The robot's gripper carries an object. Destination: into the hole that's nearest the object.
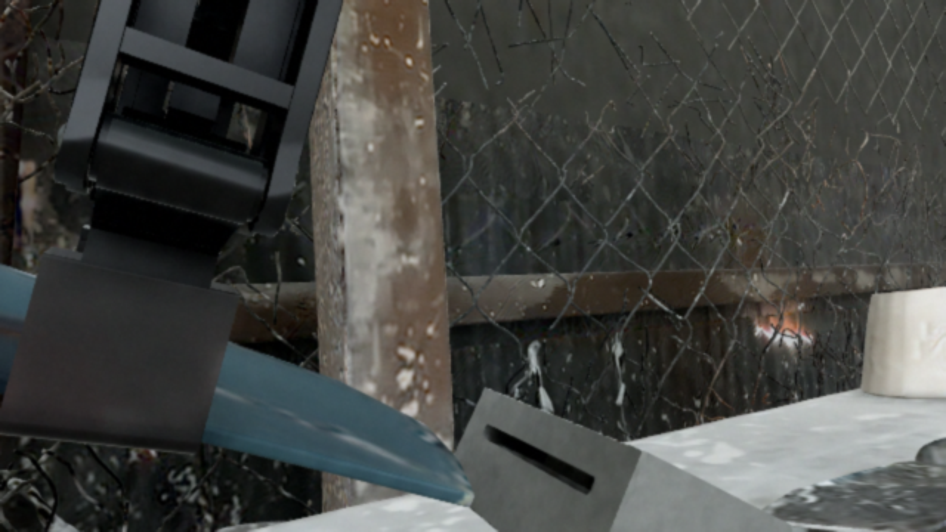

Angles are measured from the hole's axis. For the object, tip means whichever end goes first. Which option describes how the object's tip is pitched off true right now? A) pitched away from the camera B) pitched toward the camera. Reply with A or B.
A

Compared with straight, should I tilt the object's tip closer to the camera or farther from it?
Closer to the camera.

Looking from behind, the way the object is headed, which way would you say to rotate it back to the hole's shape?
Counterclockwise.

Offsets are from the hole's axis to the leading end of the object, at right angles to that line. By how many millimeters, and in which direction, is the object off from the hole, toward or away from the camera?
2.1 mm toward the camera

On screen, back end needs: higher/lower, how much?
Higher, 4.8°

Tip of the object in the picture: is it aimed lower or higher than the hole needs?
higher

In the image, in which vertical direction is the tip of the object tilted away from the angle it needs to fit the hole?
Up

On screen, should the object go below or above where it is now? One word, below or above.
above

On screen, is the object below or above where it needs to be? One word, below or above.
below

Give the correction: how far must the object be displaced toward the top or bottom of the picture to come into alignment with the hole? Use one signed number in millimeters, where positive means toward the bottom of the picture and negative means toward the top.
-6.0 mm

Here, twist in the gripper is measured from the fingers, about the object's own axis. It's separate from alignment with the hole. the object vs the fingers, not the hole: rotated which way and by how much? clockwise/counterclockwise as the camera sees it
clockwise, 5.7°
